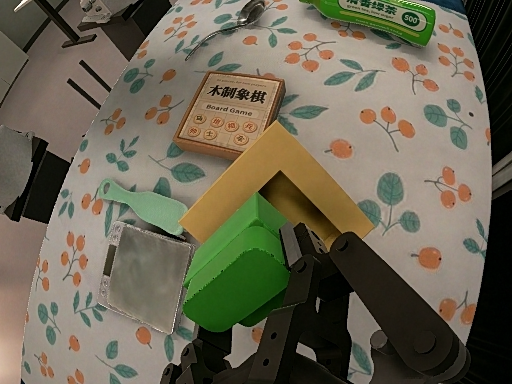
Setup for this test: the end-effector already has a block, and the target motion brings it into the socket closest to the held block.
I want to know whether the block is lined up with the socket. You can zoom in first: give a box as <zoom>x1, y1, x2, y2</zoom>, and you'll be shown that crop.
<zoom>130, 70, 400, 340</zoom>
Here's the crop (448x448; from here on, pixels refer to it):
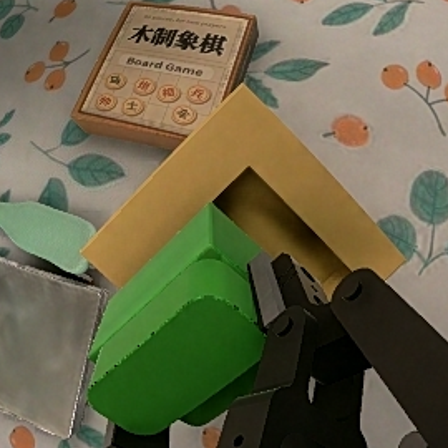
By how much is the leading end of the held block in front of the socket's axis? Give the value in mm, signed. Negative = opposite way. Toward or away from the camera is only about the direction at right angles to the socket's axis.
-7.0
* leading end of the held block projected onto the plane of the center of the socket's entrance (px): x=212, y=292
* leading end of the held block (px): x=212, y=301
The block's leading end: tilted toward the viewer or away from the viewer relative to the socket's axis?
toward
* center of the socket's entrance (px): x=247, y=274
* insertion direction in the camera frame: [0.01, -0.21, 0.98]
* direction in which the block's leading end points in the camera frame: [0.00, -0.32, 0.95]
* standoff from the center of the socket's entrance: 9.5 mm
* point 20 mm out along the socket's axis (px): x=251, y=293
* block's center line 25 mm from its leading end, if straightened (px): x=212, y=331
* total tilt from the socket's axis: 7°
